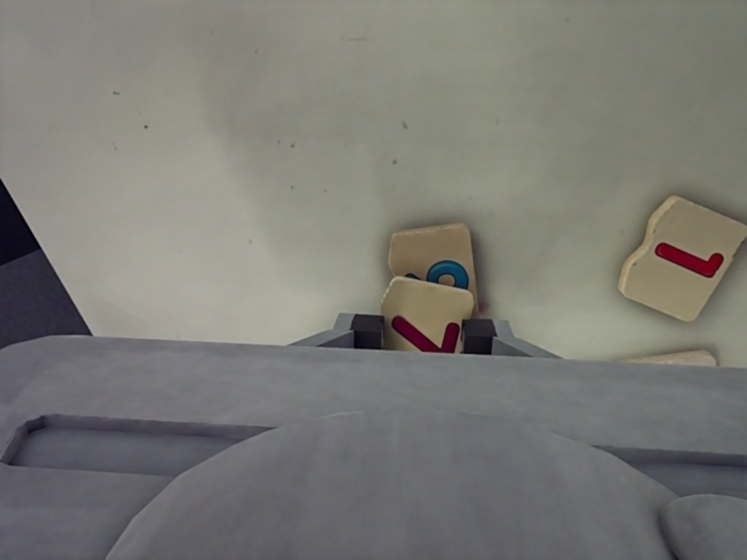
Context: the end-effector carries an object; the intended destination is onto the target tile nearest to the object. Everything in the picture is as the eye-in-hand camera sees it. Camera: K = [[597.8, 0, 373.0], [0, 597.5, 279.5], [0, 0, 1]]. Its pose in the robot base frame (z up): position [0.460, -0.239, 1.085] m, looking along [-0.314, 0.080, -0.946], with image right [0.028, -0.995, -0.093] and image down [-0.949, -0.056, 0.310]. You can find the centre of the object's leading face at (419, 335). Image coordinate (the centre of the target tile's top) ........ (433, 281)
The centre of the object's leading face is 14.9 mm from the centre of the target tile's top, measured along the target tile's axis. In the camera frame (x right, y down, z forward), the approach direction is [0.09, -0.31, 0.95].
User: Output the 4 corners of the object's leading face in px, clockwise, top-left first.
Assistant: (387, 273), (474, 291), (449, 394), (366, 376)

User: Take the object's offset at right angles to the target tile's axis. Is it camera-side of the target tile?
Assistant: No.

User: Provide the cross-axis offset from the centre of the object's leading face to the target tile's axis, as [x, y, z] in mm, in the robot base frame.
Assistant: [13.5, -3.9, 0.0]

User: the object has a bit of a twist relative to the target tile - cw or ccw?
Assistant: cw

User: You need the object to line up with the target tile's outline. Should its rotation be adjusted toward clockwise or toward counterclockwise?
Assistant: It should be adjusted toward counterclockwise.

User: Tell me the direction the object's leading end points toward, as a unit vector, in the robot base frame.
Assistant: [-0.11, 0.01, -0.99]

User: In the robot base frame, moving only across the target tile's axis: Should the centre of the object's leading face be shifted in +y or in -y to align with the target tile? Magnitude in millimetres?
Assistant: 3.9 mm -y

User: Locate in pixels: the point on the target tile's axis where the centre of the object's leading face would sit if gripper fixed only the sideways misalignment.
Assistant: (433, 296)

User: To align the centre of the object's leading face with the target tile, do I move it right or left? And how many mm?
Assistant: 4.3 mm right

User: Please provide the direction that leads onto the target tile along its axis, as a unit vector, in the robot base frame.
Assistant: [0.00, 0.00, -1.00]

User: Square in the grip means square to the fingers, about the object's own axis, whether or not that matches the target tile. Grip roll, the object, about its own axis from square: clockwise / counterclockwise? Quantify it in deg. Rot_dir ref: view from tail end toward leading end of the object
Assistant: 10° clockwise

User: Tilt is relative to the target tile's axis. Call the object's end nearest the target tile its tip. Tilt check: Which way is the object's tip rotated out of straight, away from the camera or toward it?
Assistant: The tip is rotated 6° away from the camera.

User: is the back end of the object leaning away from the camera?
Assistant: no

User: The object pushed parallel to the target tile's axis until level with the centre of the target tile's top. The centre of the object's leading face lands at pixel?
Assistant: (420, 317)

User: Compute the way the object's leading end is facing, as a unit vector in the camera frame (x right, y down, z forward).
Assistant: [0.08, -0.20, 0.98]

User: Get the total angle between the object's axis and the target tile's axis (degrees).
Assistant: 6
